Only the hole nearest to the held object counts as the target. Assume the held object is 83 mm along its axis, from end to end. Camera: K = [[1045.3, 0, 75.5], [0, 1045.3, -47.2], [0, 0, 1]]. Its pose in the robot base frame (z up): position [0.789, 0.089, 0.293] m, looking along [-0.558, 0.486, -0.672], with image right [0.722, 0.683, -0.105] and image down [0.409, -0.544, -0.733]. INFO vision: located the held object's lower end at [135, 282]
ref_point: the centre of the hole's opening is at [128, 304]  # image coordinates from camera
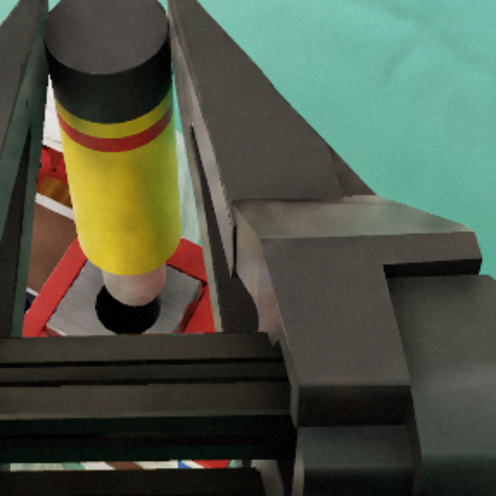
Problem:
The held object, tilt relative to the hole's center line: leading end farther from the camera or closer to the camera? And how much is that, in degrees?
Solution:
Closer, 1°
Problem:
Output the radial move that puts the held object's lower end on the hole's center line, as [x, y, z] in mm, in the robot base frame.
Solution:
[1.5, -4.4, 0.0]
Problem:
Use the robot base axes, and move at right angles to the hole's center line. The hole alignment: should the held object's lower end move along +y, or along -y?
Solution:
-y
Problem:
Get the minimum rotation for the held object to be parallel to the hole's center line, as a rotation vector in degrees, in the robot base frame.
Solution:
[1, 0, 0]
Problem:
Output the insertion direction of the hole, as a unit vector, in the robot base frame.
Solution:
[0.00, 0.00, -1.00]
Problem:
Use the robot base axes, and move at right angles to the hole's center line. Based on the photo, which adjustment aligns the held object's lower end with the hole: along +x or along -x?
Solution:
+x
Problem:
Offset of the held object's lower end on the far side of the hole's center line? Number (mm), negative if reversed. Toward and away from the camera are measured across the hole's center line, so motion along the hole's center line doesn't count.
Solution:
4.0
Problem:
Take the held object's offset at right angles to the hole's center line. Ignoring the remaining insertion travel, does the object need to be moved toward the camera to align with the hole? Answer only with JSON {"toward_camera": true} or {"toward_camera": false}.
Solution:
{"toward_camera": true}
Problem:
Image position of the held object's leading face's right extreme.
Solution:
[163, 279]
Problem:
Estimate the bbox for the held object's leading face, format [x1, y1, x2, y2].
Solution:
[107, 257, 163, 308]
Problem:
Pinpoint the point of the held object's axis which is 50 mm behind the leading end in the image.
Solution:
[119, 144]
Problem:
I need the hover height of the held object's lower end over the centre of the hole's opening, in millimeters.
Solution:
2.0 mm
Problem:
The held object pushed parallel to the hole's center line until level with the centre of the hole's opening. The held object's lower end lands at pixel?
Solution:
[136, 287]
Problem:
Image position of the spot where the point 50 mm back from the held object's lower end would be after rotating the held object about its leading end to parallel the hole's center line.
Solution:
[118, 148]
